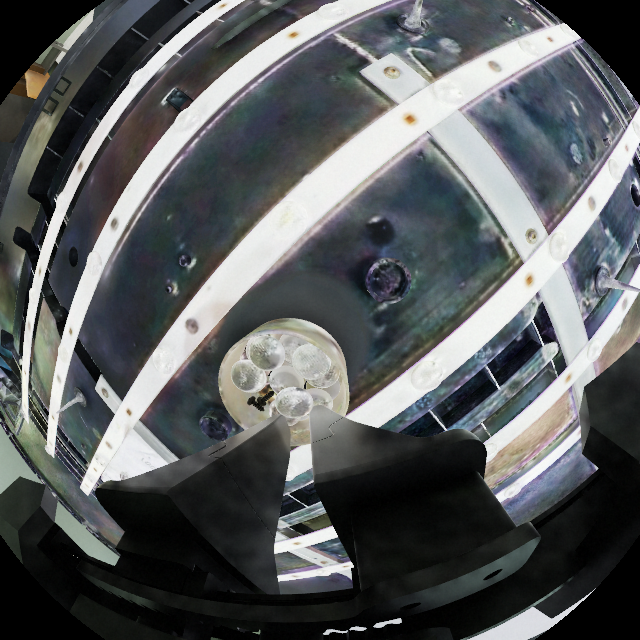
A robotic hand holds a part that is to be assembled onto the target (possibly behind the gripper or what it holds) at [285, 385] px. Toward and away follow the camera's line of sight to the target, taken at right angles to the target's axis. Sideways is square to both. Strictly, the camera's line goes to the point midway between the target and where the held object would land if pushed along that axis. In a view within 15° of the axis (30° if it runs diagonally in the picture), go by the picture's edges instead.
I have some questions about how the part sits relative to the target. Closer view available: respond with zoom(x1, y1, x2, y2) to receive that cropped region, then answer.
zoom(260, 340, 360, 440)
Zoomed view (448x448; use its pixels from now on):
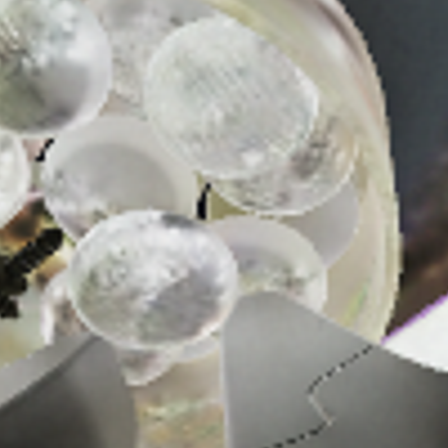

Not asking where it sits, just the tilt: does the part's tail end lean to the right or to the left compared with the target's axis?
Right
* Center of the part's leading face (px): [152, 276]
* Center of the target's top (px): [112, 204]
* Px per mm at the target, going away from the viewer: 8.7
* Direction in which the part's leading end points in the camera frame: [-0.07, -0.37, 0.93]
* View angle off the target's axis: 32°
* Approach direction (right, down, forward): [0.09, -0.26, 0.96]
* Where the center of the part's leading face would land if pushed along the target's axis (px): [165, 238]
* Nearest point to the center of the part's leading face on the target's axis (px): [96, 240]
